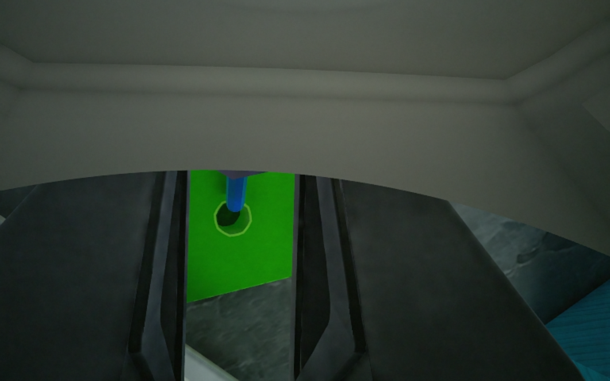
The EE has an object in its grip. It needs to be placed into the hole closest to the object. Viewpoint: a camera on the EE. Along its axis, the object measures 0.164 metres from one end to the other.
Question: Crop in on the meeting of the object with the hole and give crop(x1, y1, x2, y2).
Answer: crop(180, 160, 290, 270)
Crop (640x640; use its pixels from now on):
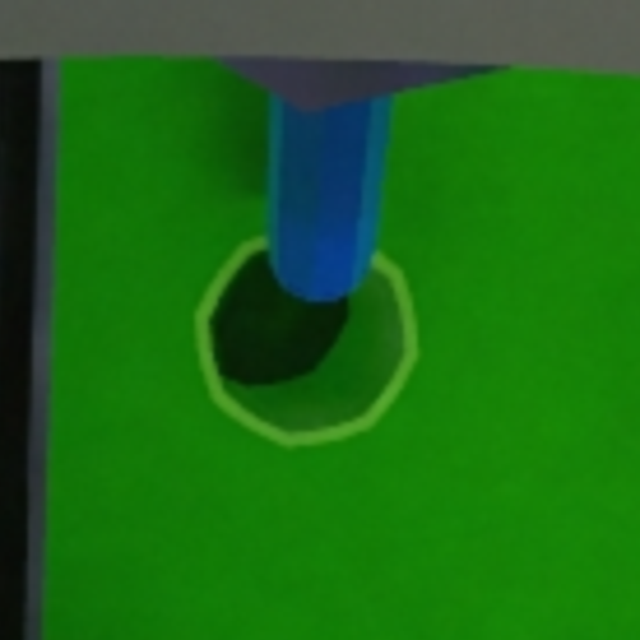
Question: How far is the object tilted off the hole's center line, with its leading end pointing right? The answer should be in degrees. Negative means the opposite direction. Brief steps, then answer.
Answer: Leading end at [318, 264]
20 mm back along its center line: [329, 125]
If it were straight, that would be at [375, 299]
The difference has a component of 40.8 px left
At about 22.96 px/mm, that's 40.8 / 22.96 = 1.8 mm
Its back end leans asin(1.8 / 20) = 5° that way, so its leading end points right
Answer: 5
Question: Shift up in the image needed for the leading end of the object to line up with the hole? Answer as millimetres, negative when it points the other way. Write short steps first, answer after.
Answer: Leading end at [318, 264], hole at [307, 335]
Gap along the axis ≈ 4.0 mm
Pushed straight in, it lands at [308, 258]
Its miss has a component of 76.4 px up in the image
Scale that way ≈ 19.98 px/mm
Offset = 76.4 / 19.98 = 3.8 mm
Answer: -3.8
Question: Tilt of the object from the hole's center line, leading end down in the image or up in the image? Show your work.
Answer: Leading end at [318, 264]
20 mm back along its center line: [329, 125]
If it were straight, that would be at [375, 299]
The difference has a component of 172.3 px up in the image
At about 22.98 px/mm, that's 172.3 / 22.98 = 7.5 mm
Its back end leans asin(7.5 / 20) = 22° that way, so its leading end points down in the image
Answer: down
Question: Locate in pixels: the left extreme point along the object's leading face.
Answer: [271, 267]
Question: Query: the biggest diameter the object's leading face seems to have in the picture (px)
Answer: 94 px
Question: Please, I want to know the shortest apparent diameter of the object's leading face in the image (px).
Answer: 88 px
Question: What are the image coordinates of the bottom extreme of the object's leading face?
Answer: [319, 309]
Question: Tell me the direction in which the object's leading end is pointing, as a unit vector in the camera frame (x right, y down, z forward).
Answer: [-0.13, 0.33, 0.94]
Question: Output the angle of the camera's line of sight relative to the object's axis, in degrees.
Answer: 18°
